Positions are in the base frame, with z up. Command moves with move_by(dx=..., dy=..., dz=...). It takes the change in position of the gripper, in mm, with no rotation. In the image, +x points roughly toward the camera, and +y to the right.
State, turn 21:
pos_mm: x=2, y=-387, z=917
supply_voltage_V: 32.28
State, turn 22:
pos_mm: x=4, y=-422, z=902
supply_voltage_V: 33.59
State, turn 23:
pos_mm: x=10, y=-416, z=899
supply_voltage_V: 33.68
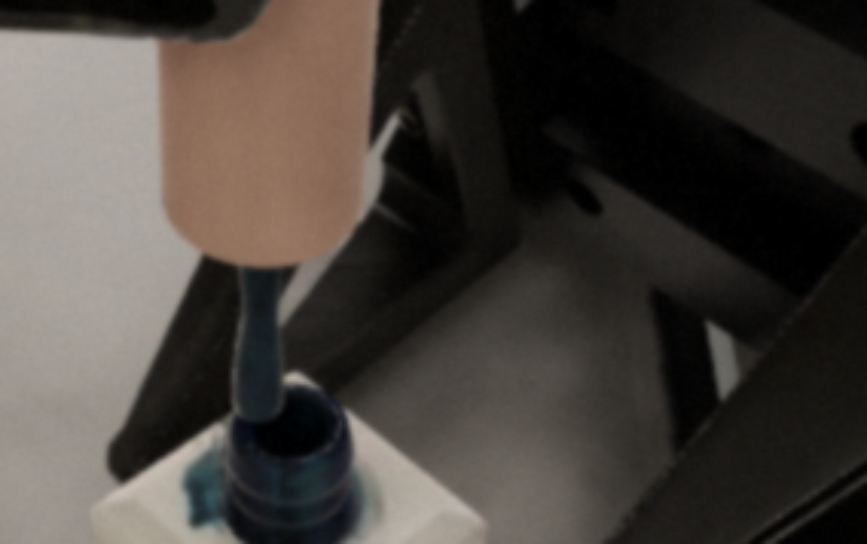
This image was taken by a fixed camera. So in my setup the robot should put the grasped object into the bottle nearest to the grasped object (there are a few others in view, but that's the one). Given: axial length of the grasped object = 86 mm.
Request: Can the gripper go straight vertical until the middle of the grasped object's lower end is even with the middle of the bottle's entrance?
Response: move_by(dx=0, dy=0, dz=-4)
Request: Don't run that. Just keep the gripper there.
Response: move_by(dx=0, dy=0, dz=0)
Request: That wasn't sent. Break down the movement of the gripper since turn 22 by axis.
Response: x=6, y=6, z=-3
